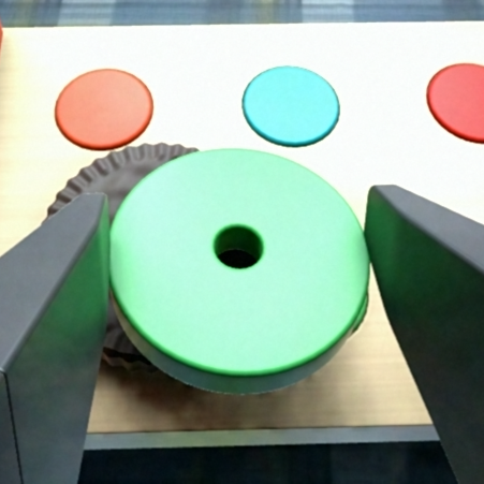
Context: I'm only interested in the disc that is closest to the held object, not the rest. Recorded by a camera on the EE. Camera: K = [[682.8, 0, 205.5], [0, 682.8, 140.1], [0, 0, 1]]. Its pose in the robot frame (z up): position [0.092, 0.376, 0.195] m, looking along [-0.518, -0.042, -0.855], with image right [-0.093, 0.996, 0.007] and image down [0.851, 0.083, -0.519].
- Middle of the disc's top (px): [155, 241]
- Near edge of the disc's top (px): [154, 361]
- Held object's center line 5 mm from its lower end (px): [237, 255]
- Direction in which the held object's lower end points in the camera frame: [-0.03, 0.66, 0.75]
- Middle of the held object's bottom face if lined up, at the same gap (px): [152, 222]
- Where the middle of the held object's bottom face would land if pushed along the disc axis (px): [233, 287]

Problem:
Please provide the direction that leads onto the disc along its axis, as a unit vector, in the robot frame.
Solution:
[0.00, 0.00, -1.00]

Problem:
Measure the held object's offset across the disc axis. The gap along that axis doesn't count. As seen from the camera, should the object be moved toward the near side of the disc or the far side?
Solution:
far

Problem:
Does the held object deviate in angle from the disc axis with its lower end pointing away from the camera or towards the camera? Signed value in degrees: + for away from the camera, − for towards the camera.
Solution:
-10

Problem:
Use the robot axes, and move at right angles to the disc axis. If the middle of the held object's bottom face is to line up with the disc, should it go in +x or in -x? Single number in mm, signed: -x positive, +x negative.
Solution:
8

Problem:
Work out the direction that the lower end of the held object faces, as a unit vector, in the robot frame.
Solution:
[0.17, -0.01, -0.99]

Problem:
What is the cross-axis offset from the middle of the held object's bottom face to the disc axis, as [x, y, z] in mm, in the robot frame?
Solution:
[-7.6, -15.4, 0.0]

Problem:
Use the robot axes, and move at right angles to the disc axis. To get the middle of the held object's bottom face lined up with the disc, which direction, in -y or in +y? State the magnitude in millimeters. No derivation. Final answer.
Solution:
-y, 15 mm

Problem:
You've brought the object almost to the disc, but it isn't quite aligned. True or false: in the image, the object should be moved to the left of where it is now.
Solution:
True

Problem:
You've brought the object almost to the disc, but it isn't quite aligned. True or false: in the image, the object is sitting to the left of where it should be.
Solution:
False
